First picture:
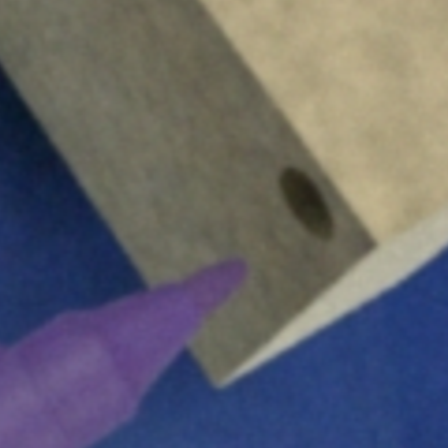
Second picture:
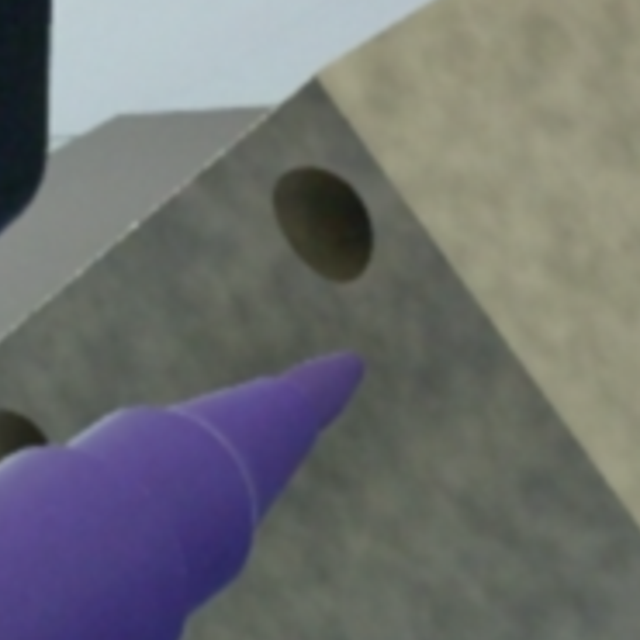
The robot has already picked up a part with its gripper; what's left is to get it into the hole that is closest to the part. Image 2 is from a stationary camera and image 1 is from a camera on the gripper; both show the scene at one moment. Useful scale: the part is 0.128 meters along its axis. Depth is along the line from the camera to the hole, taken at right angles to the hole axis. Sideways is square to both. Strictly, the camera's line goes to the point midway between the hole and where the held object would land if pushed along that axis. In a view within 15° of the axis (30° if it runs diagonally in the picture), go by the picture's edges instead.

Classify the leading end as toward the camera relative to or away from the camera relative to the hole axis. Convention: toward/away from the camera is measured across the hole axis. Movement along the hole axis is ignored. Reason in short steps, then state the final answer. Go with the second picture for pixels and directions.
The second picture: leading end at [358, 361], hole at [323, 223]
The first picture: leading end at [246, 262], hole at [306, 203]
Let g be the gap along the axis, d the offset away from the second picture's camera, and s the offset downward in the second picture
s ≈ 8.8 mm
In the second picture it looks 3.1 mm out along the axis: 0.75 g + 0.66 d - 0.02 s = 3.1
In the first picture it looks 2.2 mm across the axis (down is positive): -0.99 d + 0.11 s = 2.2
Solving: g = 5.5 mm, d = -1.2 mm
So: toward
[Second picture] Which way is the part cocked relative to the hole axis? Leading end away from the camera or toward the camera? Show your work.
If it were straight, the part would be seen about 50° from end-on
It's seen about 46° from end-on
Its back end leans 50 - 46 = 4° toward the camera, so its leading end points away from the camera
So: away
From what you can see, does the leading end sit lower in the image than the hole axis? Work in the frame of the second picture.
yes
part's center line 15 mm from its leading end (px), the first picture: [132, 338]
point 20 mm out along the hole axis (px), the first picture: [140, 299]
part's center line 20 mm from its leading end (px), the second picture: [169, 498]
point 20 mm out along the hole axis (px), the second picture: [125, 353]
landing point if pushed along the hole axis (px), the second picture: [409, 325]
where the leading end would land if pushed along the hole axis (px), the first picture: [289, 237]
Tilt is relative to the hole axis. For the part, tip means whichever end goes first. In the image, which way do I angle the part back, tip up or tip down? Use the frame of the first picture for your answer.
Tip down
